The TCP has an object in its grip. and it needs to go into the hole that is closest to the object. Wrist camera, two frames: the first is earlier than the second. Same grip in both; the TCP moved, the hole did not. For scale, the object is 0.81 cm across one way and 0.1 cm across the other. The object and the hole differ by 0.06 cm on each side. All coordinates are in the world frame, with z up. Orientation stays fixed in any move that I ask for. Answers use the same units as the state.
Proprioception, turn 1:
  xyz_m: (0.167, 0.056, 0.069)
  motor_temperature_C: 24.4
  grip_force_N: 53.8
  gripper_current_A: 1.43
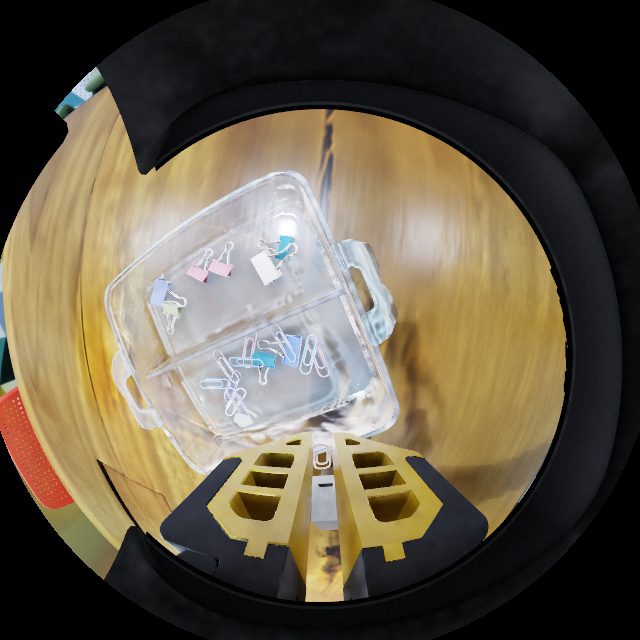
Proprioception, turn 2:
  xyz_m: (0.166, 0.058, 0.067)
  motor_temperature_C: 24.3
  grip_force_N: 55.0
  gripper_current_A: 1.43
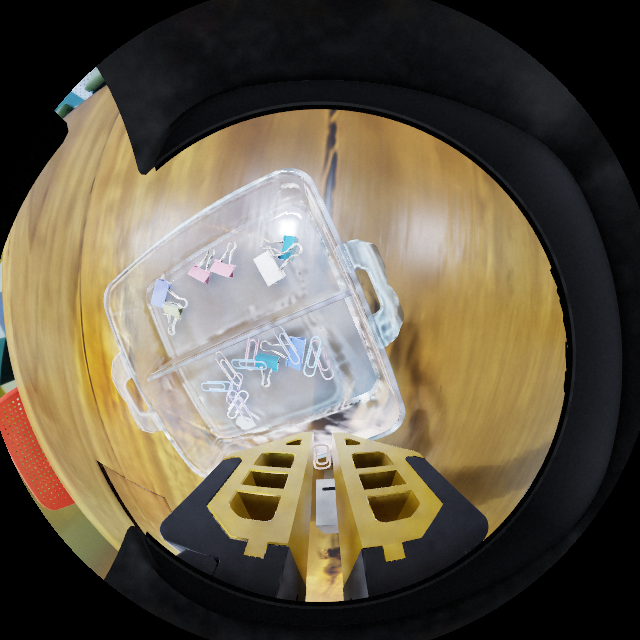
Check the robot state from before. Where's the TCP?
(0.166, 0.058, 0.067)
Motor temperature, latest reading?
24.3 C
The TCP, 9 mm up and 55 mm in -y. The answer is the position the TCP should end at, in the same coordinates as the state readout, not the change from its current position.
(0.166, 0.003, 0.076)
